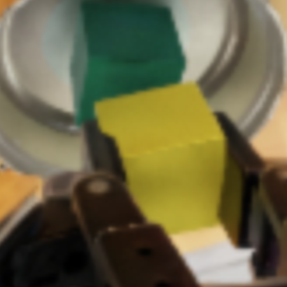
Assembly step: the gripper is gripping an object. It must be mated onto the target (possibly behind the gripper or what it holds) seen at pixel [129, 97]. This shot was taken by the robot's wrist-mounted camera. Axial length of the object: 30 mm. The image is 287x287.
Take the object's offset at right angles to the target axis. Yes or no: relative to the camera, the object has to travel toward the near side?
Yes
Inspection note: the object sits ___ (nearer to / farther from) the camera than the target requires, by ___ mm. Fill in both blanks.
Farther from, 2.5 mm
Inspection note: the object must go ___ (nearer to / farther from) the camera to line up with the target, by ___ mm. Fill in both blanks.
Nearer to, 2.5 mm
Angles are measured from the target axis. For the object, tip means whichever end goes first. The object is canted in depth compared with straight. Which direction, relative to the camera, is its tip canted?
Away from the camera
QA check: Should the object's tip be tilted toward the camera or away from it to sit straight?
The tip should be tilted 13° toward the camera.
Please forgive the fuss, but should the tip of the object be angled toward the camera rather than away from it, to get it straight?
Yes
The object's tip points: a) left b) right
a
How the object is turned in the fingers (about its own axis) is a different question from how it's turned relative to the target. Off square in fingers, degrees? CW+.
-10°
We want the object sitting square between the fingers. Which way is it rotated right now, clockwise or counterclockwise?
Right now it's rotated counterclockwise, by 10°.
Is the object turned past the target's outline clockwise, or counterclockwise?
counterclockwise
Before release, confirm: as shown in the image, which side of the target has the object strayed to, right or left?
Right
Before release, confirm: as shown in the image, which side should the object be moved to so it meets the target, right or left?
Left
